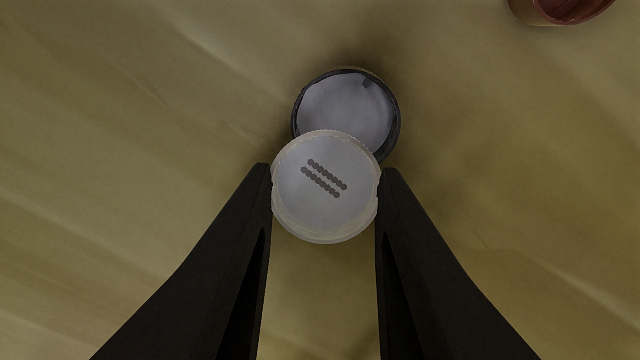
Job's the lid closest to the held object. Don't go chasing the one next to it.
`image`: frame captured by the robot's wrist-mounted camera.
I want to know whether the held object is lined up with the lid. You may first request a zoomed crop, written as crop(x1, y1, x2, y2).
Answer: crop(190, 50, 460, 320)
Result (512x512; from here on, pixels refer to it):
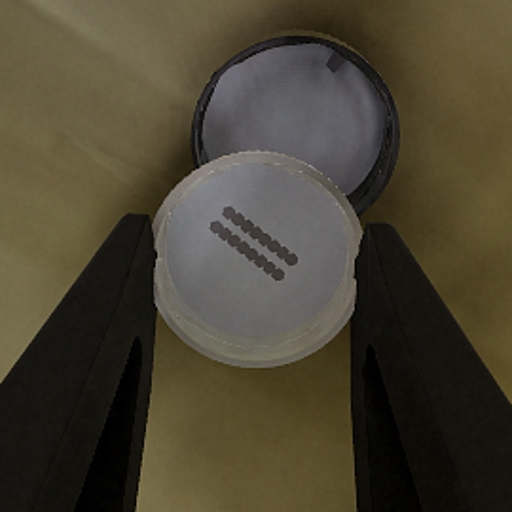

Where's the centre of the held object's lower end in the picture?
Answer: (256, 248)

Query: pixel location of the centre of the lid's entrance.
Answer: (294, 146)

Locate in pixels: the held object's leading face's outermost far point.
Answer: (258, 340)

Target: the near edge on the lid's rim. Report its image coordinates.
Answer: (294, 41)

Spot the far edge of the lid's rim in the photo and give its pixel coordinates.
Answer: (293, 236)

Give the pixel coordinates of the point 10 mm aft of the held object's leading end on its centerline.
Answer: (255, 263)

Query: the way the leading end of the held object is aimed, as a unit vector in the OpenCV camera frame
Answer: [0.02, -0.20, 0.98]

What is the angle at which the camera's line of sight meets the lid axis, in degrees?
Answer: 16°

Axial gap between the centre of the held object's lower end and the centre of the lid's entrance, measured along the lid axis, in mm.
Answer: 36.7 mm

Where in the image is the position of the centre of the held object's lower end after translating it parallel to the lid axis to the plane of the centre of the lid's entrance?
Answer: (261, 171)

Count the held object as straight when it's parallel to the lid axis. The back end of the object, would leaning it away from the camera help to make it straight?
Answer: Yes

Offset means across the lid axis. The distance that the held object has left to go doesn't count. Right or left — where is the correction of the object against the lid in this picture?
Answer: Right

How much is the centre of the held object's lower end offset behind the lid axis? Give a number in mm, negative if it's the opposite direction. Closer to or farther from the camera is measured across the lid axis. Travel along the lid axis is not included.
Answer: 5.4
